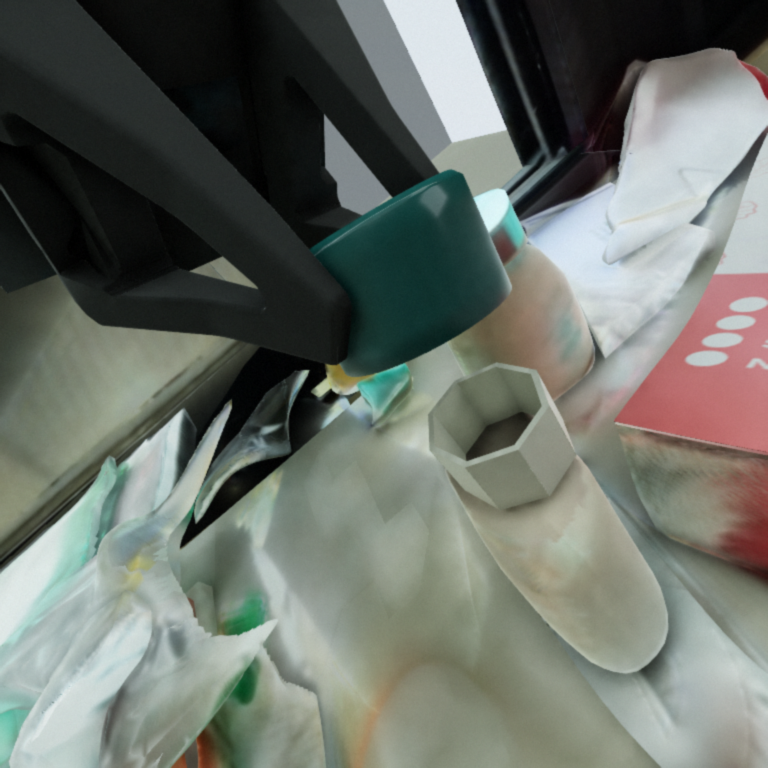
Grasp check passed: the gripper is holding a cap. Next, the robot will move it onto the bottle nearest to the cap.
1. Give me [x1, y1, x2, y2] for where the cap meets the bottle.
[210, 120, 640, 550]
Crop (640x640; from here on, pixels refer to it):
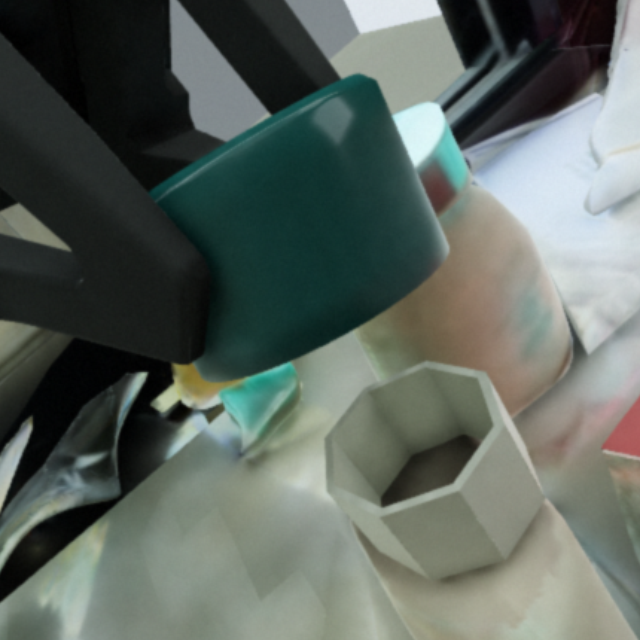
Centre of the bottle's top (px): (405,431)
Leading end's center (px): (318,308)
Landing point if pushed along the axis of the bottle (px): (403,431)
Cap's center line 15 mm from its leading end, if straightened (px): (254,216)
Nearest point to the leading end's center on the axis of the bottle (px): (320,307)
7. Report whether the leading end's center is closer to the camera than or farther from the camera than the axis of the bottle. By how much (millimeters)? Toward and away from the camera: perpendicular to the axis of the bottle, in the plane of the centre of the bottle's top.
0.2 mm farther
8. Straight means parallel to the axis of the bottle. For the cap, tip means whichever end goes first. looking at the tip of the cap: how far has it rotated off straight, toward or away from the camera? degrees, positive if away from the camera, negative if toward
-17°
